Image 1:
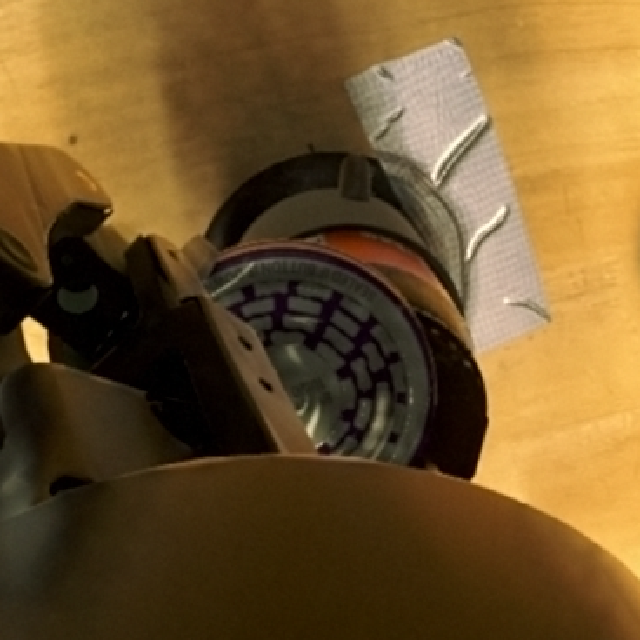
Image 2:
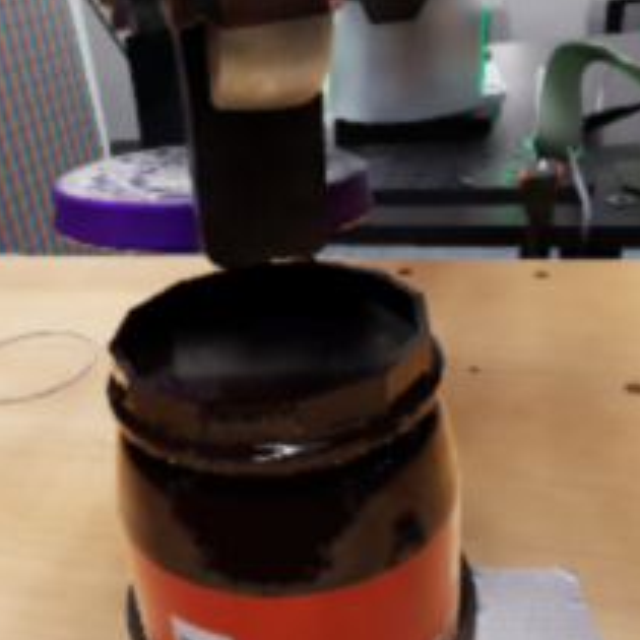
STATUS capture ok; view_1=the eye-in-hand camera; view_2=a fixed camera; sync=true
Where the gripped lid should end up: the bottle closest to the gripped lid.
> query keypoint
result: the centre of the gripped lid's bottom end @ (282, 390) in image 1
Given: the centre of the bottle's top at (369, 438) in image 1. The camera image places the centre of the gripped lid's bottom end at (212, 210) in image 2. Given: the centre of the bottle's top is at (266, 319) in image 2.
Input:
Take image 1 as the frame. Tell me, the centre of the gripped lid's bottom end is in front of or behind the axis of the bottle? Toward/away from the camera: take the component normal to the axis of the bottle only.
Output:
in front
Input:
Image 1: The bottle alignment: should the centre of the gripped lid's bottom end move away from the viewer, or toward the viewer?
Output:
away
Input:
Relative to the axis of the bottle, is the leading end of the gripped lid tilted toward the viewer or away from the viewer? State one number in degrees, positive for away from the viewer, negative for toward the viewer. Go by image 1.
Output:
6
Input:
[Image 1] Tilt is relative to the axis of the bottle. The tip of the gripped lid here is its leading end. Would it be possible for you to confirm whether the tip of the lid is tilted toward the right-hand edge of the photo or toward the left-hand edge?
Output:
It is tilted toward the left-hand edge.
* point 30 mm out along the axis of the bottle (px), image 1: (384, 501)
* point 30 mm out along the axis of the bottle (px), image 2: (248, 161)
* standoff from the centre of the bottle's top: 13.8 mm
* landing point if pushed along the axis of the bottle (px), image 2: (220, 270)
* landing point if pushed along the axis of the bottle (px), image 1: (281, 367)
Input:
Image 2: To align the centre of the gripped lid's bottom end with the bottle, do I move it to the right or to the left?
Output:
right
